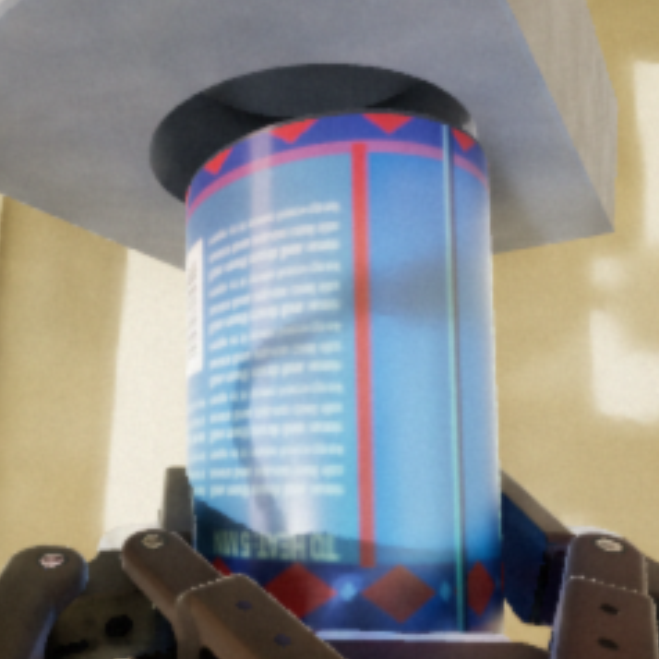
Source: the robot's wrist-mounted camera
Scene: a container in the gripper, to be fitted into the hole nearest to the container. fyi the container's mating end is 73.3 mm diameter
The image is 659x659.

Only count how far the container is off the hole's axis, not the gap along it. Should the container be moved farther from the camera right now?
No

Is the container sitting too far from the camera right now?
Yes

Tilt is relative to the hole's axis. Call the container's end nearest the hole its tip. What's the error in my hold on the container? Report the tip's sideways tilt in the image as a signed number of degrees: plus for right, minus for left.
-3.3°

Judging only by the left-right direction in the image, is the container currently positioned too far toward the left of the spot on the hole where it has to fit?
No

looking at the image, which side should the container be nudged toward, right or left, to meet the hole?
left

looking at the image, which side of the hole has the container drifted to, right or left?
right
